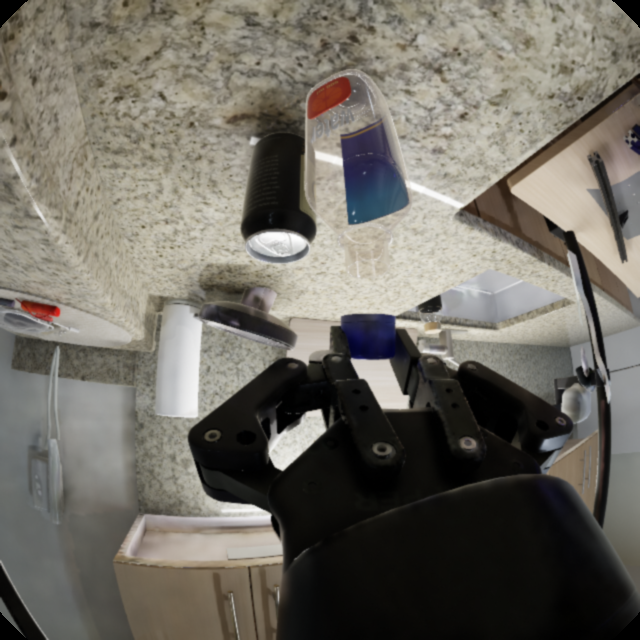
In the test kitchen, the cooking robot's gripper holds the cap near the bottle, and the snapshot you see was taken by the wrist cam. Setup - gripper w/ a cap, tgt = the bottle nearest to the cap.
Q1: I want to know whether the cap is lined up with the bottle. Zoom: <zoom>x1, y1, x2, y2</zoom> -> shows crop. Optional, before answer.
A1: <zoom>250, 250, 420, 420</zoom>
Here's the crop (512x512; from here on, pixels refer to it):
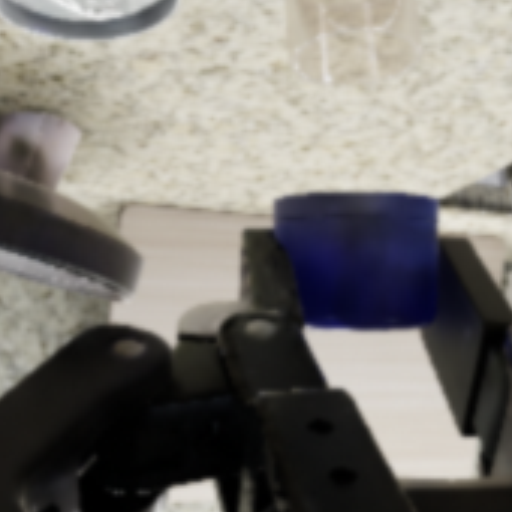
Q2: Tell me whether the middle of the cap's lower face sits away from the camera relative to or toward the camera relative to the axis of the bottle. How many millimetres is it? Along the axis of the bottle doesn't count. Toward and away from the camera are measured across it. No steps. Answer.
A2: 8.1 mm away
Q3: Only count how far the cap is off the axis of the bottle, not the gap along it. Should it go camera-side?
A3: Yes.
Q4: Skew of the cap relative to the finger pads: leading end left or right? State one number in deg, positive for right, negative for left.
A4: -1
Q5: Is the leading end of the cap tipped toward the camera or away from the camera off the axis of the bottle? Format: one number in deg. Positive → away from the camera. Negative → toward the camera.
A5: -10
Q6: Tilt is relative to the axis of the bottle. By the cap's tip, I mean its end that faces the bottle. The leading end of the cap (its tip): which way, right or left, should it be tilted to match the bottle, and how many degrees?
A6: Left, 4°
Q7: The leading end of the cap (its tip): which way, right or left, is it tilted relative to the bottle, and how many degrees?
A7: Right, 4°
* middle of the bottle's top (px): [356, 57]
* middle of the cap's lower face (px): [355, 200]
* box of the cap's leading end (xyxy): [272, 190, 438, 209]
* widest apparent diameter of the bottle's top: 136 px
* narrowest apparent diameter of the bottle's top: 59 px
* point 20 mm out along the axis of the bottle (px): [364, 159]
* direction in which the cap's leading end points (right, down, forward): [0.01, -1.00, 0.10]
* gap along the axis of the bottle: 25.1 mm
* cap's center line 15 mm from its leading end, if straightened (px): [360, 280]
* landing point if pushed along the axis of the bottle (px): [346, 76]
